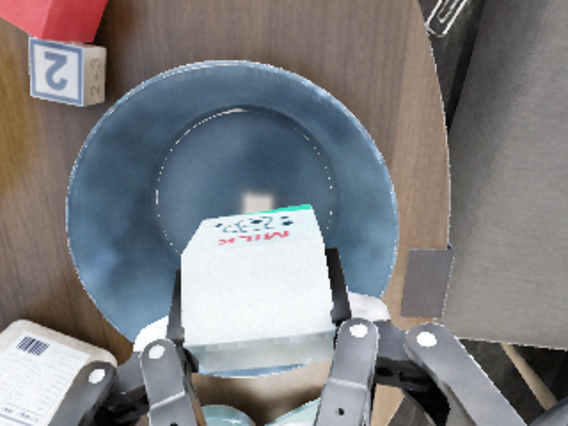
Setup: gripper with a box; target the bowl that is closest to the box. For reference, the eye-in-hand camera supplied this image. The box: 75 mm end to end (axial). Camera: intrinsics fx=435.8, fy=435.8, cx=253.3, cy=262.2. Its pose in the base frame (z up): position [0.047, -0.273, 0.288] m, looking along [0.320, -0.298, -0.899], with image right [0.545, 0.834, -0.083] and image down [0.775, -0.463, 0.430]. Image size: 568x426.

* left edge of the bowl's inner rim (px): [67, 206]
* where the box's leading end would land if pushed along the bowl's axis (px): [265, 249]
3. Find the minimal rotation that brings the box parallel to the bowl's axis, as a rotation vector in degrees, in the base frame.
[4, 4, 0]
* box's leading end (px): [264, 261]
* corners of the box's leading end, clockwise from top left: [202, 219], [310, 203], [322, 300], [222, 312]
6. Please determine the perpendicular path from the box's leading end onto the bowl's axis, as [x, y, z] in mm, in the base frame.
[-12.4, -15.3, 0.0]
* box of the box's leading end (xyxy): [202, 203, 322, 312]
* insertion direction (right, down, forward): [0.08, -0.43, 0.90]
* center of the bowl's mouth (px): [228, 245]
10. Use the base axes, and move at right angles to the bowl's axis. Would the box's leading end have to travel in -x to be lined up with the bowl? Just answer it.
yes
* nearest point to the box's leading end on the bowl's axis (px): [224, 255]
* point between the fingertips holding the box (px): [259, 269]
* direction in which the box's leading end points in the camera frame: [0.06, -0.35, 0.94]
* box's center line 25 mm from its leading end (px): [262, 280]
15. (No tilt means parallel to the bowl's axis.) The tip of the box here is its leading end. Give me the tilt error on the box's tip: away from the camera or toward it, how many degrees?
Away from the camera, 6°
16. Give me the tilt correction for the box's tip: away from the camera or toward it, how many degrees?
Toward the camera, 6°
